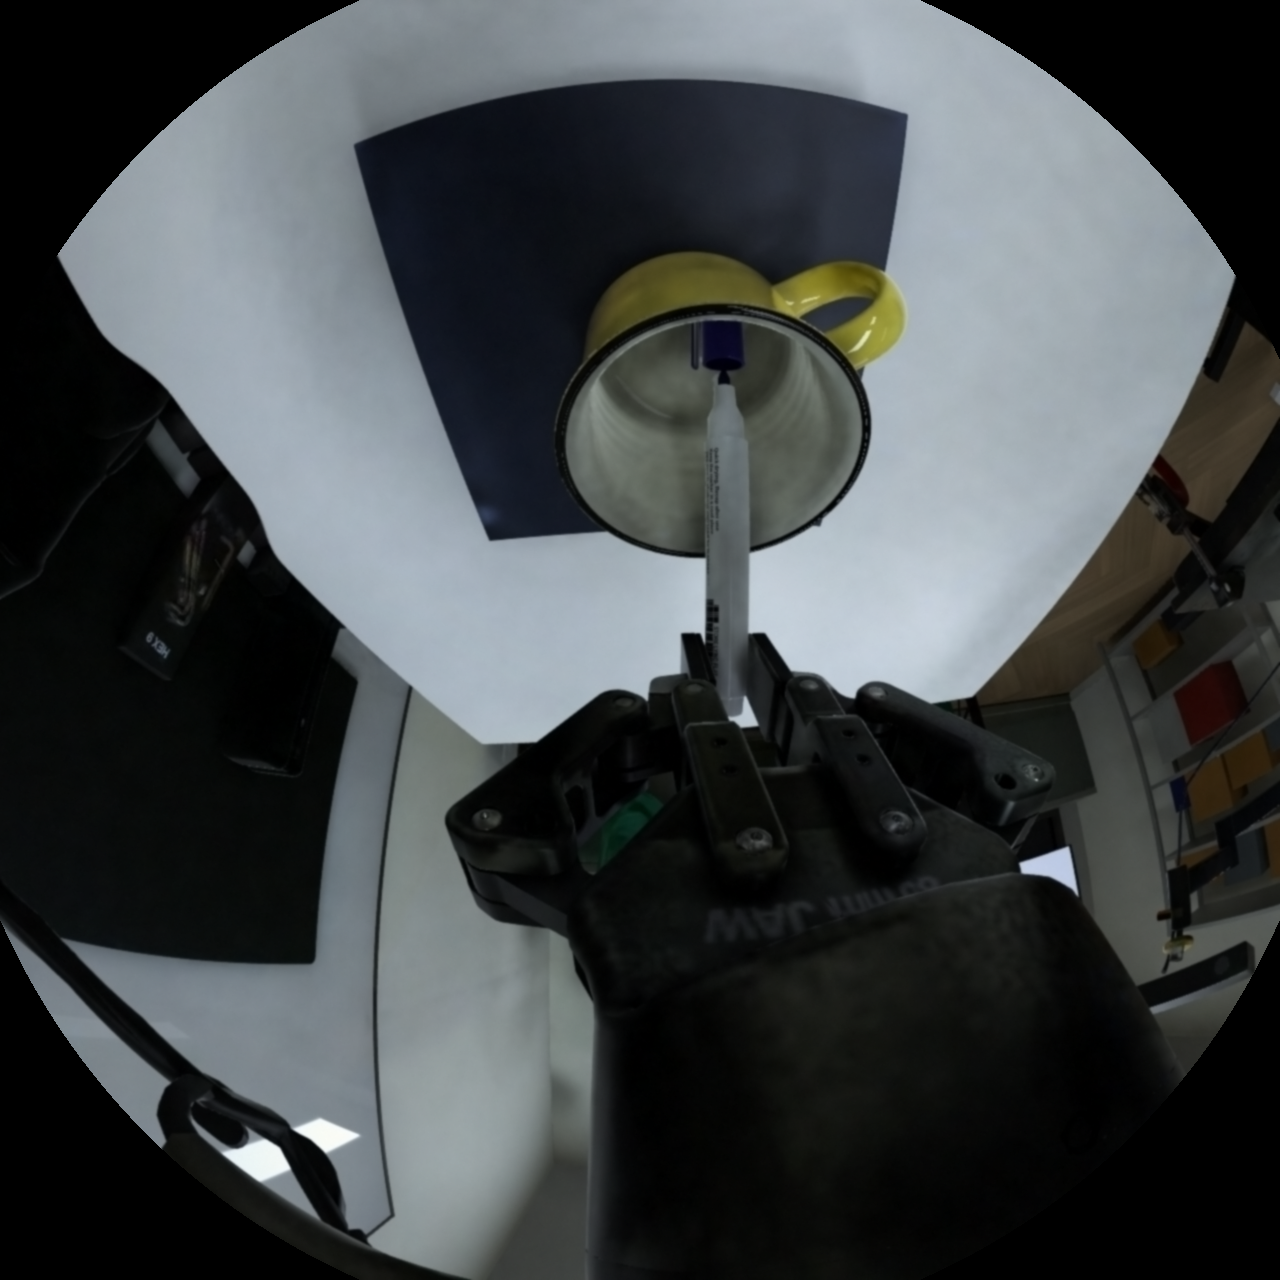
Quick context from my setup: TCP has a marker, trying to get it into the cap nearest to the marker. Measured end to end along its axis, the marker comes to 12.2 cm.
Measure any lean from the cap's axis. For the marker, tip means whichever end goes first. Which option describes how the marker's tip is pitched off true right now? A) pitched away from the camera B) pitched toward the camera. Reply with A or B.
A
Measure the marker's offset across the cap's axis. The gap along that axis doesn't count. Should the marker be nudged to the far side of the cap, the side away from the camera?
Yes
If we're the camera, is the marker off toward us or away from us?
toward us
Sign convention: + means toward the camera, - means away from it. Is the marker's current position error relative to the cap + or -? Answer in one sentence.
The error is +.
